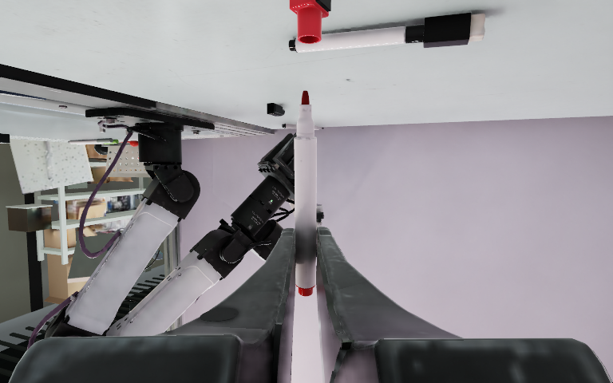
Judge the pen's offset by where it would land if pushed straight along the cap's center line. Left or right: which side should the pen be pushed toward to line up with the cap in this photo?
right
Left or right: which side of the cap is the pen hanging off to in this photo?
left
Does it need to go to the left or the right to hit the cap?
right
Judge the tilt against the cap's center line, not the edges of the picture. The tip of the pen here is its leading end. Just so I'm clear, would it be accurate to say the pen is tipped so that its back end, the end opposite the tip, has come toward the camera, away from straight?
No
